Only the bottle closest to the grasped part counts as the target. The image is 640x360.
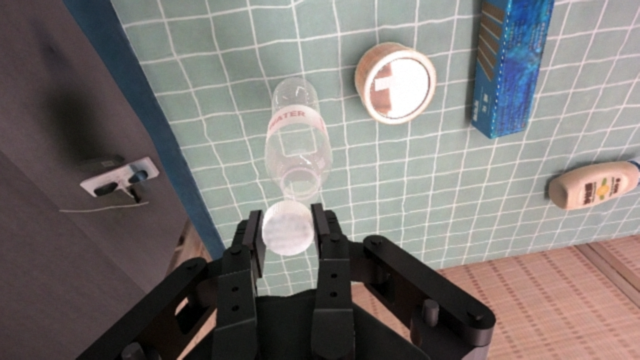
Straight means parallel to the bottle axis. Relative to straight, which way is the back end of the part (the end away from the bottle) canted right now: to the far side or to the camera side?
Camera side

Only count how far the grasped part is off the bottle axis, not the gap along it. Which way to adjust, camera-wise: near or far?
Far.

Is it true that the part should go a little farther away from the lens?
Yes

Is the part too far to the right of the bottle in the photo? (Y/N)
N

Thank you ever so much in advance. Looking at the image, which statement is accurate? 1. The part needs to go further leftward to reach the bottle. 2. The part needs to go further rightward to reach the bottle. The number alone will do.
2

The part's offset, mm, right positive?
-8.9 mm
